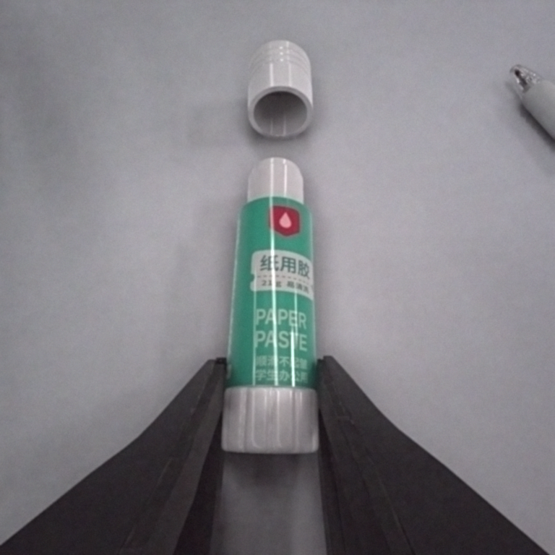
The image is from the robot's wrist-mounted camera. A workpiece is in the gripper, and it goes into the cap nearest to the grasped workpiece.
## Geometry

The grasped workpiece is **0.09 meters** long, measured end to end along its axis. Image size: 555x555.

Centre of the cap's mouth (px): (280, 114)
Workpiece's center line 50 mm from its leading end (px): (273, 304)
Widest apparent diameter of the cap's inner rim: 54 px
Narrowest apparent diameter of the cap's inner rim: 44 px
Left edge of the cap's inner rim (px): (253, 115)
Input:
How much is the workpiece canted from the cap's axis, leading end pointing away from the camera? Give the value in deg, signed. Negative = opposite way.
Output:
1
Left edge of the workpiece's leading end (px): (251, 174)
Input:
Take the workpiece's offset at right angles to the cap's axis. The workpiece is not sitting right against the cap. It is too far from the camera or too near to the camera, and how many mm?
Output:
Too far from the camera, by 2.4 mm.
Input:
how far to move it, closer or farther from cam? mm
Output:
closer, 2.4 mm
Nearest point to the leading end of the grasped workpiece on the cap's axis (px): (281, 170)
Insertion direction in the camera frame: [-0.01, -0.92, 0.39]
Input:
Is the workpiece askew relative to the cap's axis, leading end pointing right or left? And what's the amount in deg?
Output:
Right, 1°
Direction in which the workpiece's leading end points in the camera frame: [0.02, -0.91, 0.41]
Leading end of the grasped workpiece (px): (276, 174)
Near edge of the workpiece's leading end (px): (275, 157)
